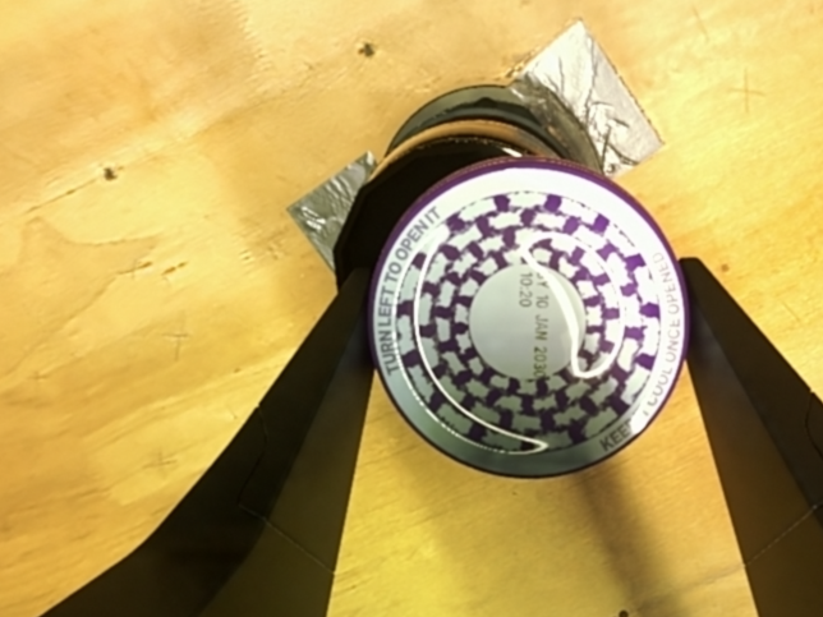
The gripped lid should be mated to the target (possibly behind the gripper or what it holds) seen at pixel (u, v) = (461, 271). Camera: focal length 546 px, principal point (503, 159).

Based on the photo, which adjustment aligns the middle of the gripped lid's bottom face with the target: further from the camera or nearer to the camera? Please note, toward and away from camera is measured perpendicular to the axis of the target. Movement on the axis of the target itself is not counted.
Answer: Nearer
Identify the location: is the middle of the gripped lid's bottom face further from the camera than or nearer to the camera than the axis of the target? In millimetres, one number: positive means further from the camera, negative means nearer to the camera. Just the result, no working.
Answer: 4.6
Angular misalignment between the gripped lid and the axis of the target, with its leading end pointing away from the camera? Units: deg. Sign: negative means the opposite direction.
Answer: 1
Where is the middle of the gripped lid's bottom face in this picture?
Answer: (526, 311)
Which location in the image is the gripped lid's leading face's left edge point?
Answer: (372, 291)
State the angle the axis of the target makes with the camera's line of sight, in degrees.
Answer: 16
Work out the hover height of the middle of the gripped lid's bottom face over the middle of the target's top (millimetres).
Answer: 8.4
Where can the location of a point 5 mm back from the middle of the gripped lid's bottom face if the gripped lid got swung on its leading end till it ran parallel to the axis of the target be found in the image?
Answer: (527, 319)
